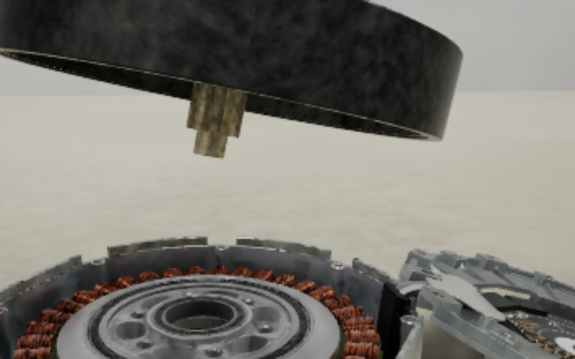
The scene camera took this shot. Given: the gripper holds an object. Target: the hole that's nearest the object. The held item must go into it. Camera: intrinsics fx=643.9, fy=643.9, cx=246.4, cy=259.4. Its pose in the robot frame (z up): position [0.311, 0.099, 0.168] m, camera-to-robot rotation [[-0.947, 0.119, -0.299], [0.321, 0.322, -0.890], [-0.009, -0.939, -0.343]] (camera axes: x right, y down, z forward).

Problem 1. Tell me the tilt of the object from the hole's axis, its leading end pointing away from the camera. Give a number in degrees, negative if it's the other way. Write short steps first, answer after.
If it were straight, the object would be seen about 79° from end-on
It's seen about 87° from end-on
Its upper end leans 87 - 79 = 8° farther from the camera, so its leading end points closer to the camera
=> -8
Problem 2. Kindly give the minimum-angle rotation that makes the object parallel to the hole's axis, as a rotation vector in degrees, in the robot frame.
[-5, 14, 0]
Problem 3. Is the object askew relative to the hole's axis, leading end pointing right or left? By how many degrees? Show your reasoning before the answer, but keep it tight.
Leading end at (208, 155)
20 mm back along its center line: (227, 51)
If it were straight, that would be at (205, 49)
The difference has a component of 22.1 px right
At about 5.3 px/mm, that's 22.1 / 5.3 = 4.2 mm
Its upper end leans asin(4.2 / 20) = 12° that way, so its leading end points left
=> 12 degrees left
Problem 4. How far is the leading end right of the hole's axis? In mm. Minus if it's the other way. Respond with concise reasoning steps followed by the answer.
Leading end at (208, 155), hole at (199, 314)
Gap along the axis ≈ 35.0 mm
Pushed straight in, it lands at (213, 317)
Its miss has a component of 13.6 px right
Scale that way ≈ 4.62 px/mm
Offset = 13.6 / 4.62 = 2.9 mm
=> 2.9
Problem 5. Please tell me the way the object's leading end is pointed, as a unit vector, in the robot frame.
[0.24, 0.08, -0.97]
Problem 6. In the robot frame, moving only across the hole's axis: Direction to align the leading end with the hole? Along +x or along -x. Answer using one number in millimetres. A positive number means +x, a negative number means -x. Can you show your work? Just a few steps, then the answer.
Move right ≈ -2.9 mm, along [-0.97, 0.25, 0.00]
Move farther from the camera ≈ 1.8 mm, along [-0.25, -0.97, 0.00]
x: -2.9 × -0.97 + 1.8 × -0.25 = 2.4 mm
=> 2.4
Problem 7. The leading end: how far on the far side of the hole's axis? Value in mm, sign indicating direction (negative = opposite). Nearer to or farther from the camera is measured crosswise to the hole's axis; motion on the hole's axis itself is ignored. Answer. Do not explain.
-1.8
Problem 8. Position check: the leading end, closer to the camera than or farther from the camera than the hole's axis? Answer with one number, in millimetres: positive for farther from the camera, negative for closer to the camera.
-1.8
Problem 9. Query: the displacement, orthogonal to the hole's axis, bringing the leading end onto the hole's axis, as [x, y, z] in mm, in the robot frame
[2.4, -2.5, 0.0]
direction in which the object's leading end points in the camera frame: [-0.19, 0.96, 0.19]
